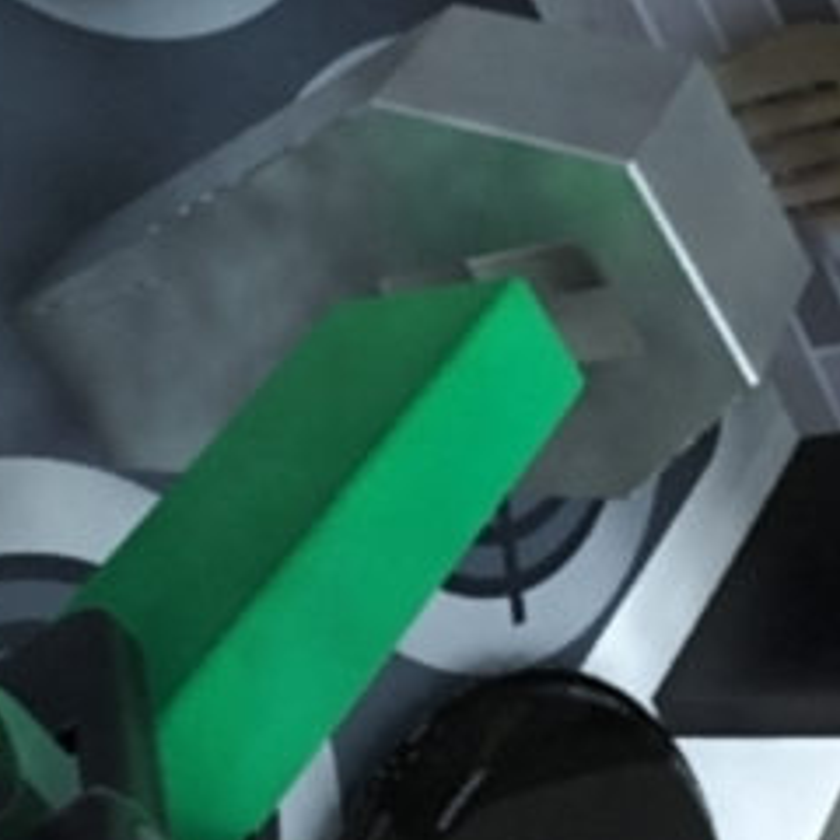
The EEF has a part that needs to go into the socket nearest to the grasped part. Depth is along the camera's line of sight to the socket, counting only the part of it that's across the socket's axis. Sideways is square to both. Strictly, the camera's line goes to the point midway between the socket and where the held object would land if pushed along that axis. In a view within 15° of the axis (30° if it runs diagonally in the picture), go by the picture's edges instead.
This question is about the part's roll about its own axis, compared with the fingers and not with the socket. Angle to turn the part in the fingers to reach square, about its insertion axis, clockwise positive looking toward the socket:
-3°

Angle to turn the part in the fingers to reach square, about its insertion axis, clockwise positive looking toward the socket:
-3°

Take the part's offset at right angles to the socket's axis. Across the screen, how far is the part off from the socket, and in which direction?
3.0 mm to the left

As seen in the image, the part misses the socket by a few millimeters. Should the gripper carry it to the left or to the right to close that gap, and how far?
To the right, 3.0 mm

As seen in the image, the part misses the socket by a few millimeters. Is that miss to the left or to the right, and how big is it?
To the left, 3.0 mm

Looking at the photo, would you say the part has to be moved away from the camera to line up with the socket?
Yes

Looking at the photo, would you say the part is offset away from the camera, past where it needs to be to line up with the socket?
No

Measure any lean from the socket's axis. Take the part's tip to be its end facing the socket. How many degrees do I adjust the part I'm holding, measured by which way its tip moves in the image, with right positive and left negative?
-3°

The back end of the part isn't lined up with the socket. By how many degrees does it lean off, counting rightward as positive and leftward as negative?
-3°

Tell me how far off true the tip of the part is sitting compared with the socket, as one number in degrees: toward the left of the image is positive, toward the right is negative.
-3°

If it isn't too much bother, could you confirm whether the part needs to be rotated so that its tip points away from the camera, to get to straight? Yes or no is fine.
Yes

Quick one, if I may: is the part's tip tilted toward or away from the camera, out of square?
Toward
